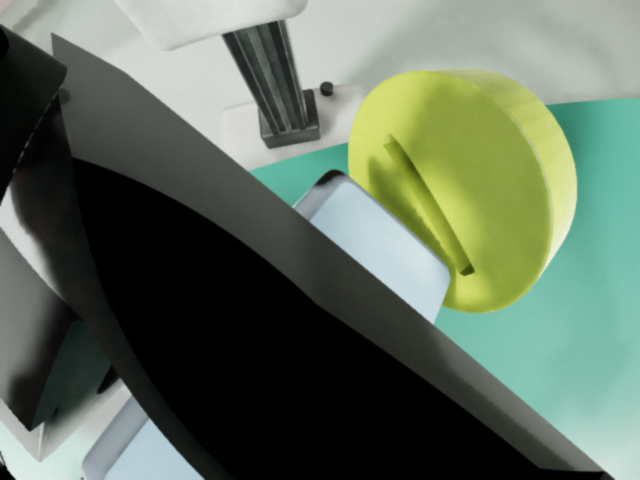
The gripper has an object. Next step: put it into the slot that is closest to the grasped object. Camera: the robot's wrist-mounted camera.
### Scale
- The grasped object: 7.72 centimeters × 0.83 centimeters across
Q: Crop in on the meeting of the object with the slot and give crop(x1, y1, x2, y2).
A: crop(290, 100, 530, 340)
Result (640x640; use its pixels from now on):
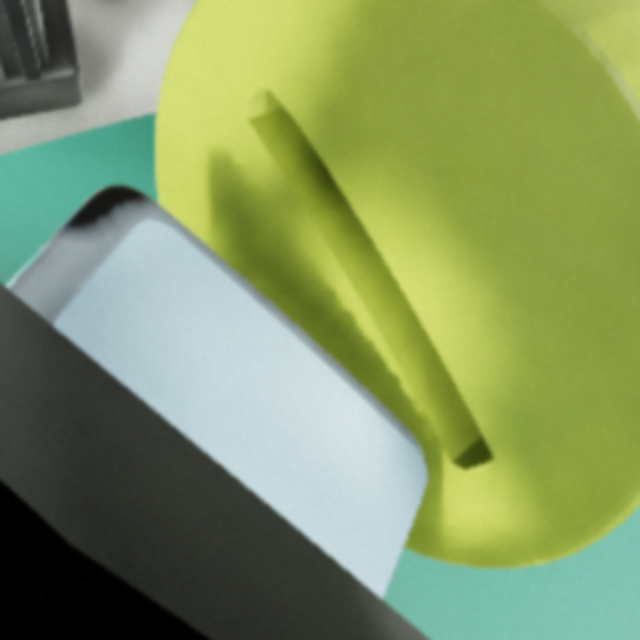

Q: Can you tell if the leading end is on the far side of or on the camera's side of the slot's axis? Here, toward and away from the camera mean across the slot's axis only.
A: far side

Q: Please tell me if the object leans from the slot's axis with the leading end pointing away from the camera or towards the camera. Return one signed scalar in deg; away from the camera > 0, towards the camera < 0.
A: 9

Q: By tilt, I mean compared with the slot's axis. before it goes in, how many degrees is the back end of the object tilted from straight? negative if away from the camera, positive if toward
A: +9°

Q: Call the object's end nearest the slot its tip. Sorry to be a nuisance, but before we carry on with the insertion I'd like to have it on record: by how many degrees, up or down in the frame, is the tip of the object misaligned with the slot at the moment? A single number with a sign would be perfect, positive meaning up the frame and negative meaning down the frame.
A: +22°

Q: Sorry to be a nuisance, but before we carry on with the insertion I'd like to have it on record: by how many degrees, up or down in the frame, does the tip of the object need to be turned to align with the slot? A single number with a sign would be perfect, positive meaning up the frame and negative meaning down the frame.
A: -22°
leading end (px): [278, 321]
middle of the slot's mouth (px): [370, 276]
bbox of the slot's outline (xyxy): [247, 90, 486, 466]
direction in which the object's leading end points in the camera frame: [0.52, -0.67, 0.53]
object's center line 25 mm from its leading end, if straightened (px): [169, 381]
